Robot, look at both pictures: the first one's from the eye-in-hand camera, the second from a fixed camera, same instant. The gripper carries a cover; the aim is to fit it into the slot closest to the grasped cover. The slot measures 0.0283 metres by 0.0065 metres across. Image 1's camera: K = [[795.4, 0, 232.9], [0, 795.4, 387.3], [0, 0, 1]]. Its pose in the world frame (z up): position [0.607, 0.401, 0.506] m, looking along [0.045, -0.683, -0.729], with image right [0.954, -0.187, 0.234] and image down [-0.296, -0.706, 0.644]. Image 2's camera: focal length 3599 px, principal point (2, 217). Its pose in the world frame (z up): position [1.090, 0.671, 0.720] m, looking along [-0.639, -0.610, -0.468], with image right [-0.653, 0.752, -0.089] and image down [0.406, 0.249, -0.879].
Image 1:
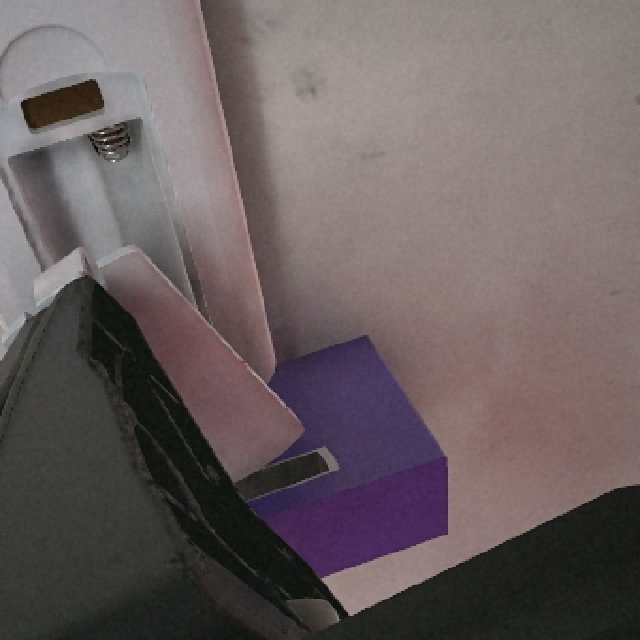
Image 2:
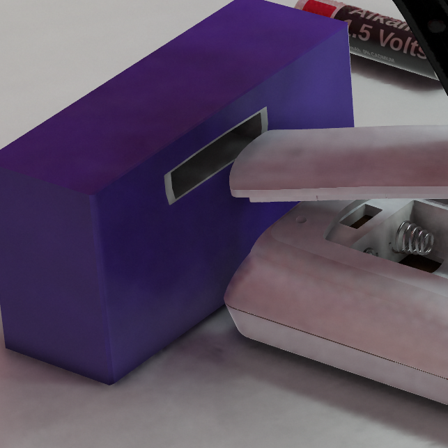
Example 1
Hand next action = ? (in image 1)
Tilt the cover's back end 20° right and 8° to the far side, pivoting on its leading end. Then push it straight in.

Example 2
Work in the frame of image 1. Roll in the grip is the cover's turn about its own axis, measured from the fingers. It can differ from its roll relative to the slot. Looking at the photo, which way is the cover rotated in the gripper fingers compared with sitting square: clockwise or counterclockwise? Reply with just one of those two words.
counterclockwise

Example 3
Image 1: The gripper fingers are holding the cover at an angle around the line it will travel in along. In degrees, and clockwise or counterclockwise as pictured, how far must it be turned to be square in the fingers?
3 degrees, clockwise

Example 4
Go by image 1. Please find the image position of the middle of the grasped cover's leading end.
(257, 464)

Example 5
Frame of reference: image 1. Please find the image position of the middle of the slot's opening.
(260, 482)

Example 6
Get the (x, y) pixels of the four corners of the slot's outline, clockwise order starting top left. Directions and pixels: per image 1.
(191, 493), (319, 449), (330, 471), (198, 516)

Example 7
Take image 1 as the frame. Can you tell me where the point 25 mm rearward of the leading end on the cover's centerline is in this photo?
(193, 407)

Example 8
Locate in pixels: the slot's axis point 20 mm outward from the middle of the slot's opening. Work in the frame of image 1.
(243, 416)

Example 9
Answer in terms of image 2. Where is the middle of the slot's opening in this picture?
(217, 155)

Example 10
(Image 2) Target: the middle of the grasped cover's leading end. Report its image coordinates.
(236, 164)

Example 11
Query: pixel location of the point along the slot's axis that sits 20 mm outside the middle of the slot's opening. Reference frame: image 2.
(300, 180)

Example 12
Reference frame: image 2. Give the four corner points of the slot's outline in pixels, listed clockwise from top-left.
(170, 171), (260, 110), (262, 139), (173, 200)

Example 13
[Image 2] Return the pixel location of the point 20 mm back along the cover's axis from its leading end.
(336, 162)

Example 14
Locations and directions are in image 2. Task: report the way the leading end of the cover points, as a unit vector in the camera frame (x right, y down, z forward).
[-0.92, 0.01, 0.40]

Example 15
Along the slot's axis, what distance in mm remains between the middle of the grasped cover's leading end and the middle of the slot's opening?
5.1 mm

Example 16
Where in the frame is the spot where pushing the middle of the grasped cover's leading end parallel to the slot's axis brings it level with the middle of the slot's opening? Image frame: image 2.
(216, 158)

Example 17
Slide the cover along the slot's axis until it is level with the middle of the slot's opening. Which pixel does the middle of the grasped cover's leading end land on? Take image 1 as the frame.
(262, 480)

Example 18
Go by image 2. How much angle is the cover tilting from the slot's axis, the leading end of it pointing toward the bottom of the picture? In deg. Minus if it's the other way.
17

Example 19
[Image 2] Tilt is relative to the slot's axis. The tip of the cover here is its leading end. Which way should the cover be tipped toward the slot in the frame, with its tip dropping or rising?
rising
